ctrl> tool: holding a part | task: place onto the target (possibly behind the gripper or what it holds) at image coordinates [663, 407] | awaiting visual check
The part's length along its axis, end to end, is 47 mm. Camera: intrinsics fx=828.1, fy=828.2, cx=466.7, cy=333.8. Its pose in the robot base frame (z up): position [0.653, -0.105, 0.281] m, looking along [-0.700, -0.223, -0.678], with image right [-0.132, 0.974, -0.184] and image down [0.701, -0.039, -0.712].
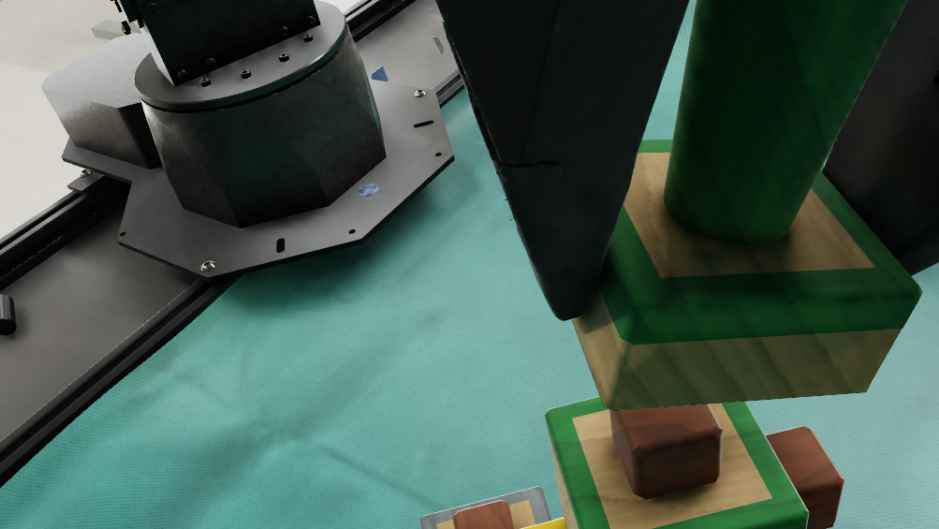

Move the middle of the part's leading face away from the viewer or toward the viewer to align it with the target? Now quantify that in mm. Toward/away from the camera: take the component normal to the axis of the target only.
2.5 mm away

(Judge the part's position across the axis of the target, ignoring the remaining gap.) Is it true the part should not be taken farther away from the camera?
No

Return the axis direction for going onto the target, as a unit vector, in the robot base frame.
[0.00, 0.00, -1.00]

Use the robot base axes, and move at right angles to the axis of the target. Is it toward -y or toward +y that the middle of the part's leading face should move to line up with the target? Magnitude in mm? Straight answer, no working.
3.7 mm -y

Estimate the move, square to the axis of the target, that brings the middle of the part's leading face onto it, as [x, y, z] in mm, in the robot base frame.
[-2.7, -3.7, 0.0]

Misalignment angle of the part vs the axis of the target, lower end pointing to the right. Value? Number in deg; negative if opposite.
-14

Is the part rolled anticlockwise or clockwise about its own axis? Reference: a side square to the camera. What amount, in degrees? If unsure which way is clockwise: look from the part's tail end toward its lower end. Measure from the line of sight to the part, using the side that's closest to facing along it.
32 deg anticlockwise

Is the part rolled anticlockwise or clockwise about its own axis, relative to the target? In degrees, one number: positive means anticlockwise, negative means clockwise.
-1

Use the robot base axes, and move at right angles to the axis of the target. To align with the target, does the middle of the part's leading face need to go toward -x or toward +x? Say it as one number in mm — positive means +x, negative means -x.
-2.7

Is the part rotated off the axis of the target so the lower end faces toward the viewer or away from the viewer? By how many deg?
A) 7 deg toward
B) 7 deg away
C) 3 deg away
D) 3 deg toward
D

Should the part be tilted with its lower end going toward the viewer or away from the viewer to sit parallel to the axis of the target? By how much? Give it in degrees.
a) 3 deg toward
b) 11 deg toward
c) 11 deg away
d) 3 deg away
d

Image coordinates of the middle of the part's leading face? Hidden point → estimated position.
(691, 313)

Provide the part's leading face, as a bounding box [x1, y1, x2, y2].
[539, 233, 870, 418]

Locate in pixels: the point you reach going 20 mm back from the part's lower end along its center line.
(737, 173)

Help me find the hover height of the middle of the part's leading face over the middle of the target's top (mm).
21.0

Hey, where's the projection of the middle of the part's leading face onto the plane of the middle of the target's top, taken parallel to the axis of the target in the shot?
(691, 421)

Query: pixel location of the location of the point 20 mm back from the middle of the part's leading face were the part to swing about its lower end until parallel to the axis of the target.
(691, 177)

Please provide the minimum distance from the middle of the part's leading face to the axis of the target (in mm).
4.5
